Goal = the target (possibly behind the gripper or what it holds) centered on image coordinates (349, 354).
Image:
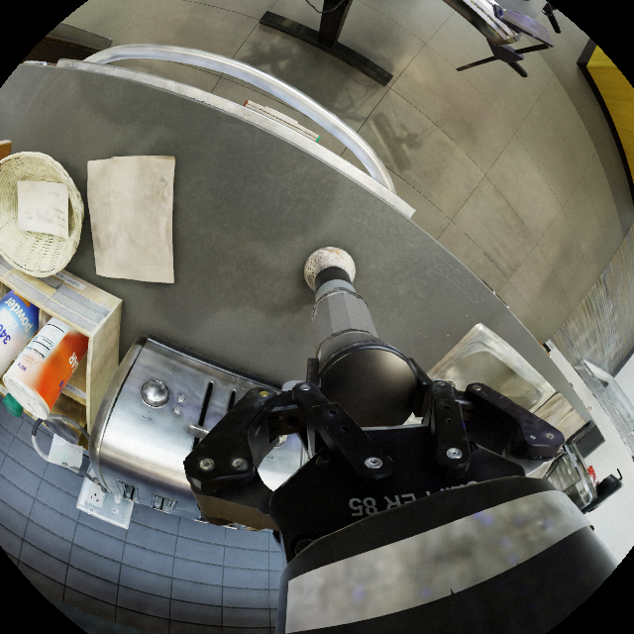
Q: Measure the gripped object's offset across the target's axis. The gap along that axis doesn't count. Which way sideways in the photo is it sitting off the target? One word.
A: right
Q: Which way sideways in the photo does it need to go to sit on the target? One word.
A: left
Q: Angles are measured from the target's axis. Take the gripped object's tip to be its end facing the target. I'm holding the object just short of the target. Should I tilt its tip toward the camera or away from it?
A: Toward the camera.
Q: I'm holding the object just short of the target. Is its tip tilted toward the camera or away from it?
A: Away from the camera.
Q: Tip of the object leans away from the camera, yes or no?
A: Yes
